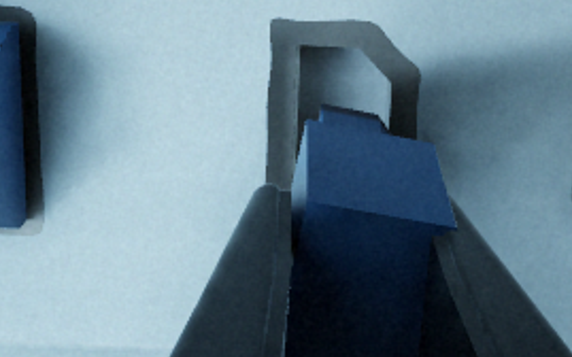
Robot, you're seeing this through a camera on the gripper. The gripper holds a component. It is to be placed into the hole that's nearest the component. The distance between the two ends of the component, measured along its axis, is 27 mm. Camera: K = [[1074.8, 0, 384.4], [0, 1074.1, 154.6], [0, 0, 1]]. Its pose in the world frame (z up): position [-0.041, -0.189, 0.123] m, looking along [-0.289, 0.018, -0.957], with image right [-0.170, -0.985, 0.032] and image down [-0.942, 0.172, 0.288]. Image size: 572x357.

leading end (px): [341, 184]
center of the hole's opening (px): [341, 134]
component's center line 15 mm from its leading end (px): [347, 257]
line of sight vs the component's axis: 26 degrees
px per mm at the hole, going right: 9.6
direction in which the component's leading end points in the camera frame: [-0.07, -0.41, 0.91]
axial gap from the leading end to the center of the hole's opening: 0.4 cm
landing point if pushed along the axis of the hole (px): [342, 173]
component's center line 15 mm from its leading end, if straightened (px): [340, 238]

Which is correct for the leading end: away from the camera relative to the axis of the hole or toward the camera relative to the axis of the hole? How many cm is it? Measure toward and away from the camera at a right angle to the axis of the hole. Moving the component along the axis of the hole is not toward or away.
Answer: away, 0.4 cm

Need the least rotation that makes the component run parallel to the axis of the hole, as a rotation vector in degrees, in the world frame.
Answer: [-1, 8, 0]

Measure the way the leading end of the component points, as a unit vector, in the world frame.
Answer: [0.13, 0.02, -0.99]

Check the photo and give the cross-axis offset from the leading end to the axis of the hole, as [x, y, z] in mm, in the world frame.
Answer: [4.1, -0.7, 0.0]

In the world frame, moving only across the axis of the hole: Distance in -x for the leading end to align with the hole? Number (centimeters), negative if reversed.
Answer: -0.4

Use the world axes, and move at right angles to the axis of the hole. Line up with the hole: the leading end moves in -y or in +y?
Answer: -y

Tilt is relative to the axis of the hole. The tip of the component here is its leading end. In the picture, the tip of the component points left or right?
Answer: left

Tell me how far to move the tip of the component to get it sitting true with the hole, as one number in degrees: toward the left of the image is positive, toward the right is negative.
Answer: -2°

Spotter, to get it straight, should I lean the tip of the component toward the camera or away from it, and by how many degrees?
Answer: Away from the camera, 7°
